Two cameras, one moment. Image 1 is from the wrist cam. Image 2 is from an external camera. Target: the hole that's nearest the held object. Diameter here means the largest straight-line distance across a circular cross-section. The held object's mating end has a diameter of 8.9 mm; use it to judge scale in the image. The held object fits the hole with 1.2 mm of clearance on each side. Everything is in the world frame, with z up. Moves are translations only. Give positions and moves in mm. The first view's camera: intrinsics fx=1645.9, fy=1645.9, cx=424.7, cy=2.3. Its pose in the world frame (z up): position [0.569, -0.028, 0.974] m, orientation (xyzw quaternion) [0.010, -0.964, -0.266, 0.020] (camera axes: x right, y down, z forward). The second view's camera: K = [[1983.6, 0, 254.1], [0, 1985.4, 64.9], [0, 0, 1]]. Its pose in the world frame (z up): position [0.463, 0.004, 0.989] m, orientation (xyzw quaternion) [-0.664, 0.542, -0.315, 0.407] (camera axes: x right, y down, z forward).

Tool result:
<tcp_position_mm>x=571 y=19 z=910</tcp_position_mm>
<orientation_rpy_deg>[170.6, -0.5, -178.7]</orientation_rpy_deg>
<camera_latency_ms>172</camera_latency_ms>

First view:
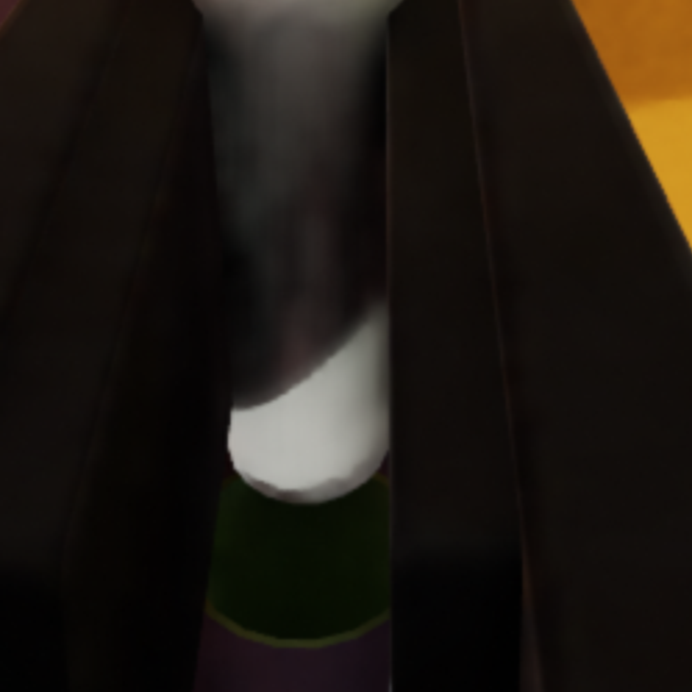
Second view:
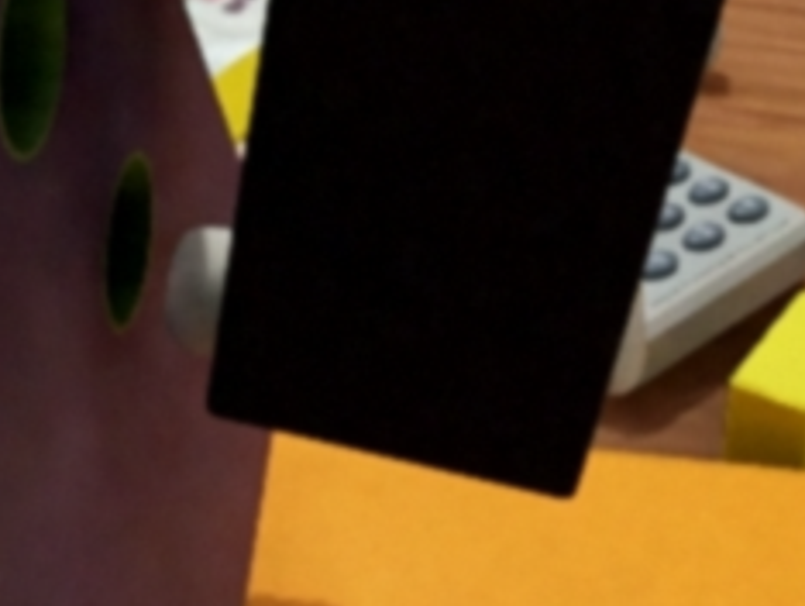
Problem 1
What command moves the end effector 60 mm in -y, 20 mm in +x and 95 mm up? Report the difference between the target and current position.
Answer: x=20 y=-60 z=95

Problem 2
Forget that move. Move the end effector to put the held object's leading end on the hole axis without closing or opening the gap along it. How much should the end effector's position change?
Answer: x=0 y=0 z=3

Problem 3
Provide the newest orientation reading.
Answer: [170.6, -0.5, -178.7]
